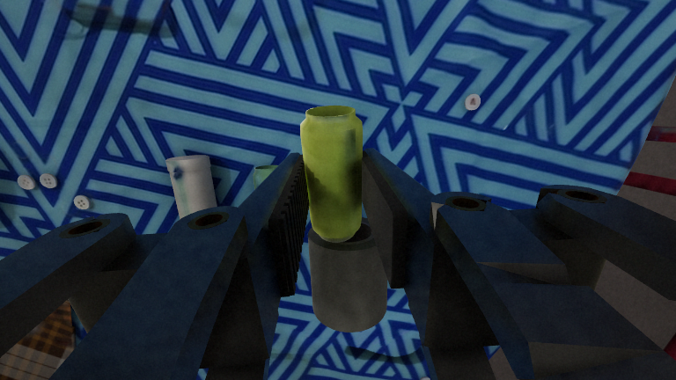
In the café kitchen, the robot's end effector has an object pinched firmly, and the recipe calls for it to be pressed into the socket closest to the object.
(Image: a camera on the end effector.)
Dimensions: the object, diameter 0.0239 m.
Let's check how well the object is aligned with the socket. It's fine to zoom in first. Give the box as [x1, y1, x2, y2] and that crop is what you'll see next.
[210, 50, 460, 300]
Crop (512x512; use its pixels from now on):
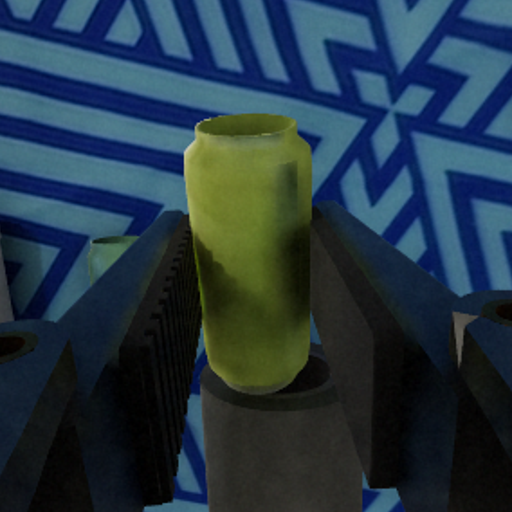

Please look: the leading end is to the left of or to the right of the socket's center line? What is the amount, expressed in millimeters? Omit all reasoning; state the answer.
5.6 mm left

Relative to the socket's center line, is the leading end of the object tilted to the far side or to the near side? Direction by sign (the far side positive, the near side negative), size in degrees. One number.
+15.1

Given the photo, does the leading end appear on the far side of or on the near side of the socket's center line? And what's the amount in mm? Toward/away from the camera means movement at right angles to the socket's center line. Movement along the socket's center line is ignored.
7.1 mm to the near side

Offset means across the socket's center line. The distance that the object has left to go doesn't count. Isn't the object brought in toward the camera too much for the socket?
Yes

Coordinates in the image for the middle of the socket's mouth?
(281, 370)

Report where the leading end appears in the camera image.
(258, 367)

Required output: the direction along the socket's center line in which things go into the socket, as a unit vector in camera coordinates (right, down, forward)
[0.03, 0.96, 0.27]

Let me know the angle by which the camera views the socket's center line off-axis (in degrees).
64.9

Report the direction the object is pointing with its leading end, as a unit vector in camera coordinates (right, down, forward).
[0.04, 0.86, 0.51]

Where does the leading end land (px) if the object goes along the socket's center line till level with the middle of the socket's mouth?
(259, 383)
